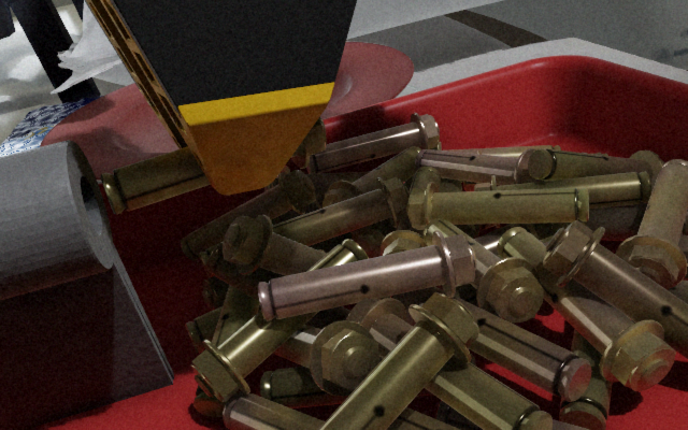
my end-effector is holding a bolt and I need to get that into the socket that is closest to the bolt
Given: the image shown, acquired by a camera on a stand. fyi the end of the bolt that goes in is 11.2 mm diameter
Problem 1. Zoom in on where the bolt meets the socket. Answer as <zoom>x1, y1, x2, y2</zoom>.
<zoom>70, 120, 250, 300</zoom>
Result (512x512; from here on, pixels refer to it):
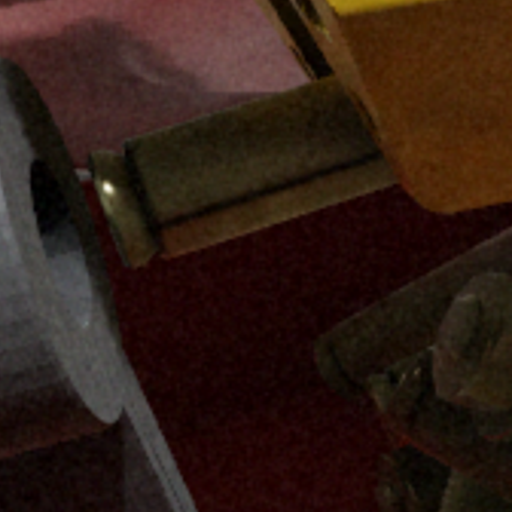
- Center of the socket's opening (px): (61, 241)
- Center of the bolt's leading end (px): (104, 213)
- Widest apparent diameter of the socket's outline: 175 px
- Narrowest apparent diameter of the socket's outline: 37 px
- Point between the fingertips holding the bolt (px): (478, 180)
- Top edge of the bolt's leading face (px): (83, 154)
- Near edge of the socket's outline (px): (42, 247)
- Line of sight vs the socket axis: 78°
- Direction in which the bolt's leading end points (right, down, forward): [-0.89, 0.33, -0.31]
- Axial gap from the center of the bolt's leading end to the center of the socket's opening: 3.4 mm
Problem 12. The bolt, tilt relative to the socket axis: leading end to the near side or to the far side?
Near side
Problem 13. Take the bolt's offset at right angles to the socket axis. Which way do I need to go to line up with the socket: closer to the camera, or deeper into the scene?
Closer to the camera.
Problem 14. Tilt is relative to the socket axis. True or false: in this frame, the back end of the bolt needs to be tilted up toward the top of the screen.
False
